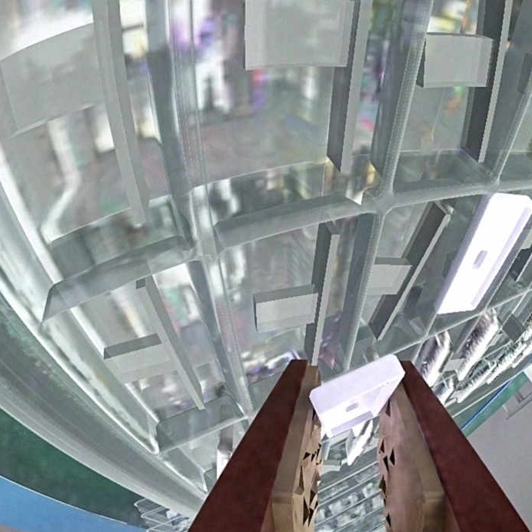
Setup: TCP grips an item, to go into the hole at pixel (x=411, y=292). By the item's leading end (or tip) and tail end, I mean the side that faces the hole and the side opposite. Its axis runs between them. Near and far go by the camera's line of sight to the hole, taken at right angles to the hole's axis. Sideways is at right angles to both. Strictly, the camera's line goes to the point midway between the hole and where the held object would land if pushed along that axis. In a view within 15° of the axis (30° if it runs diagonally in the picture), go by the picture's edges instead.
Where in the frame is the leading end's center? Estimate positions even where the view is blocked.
(348, 398)
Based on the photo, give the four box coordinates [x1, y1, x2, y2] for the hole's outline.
[349, 194, 487, 369]
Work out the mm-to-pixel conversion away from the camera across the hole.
2.5
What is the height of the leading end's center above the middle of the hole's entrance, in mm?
10.8 mm
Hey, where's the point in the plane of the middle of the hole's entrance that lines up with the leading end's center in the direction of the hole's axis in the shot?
(319, 351)
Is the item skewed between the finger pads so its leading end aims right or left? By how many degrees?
Left, 26°
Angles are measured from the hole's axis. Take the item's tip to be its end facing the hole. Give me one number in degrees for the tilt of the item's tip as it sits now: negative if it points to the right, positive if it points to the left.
-7°
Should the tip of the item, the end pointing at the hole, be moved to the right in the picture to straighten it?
No
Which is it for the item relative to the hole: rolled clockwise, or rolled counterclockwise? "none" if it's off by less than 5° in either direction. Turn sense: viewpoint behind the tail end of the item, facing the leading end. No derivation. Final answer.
Counterclockwise
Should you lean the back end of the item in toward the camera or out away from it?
toward
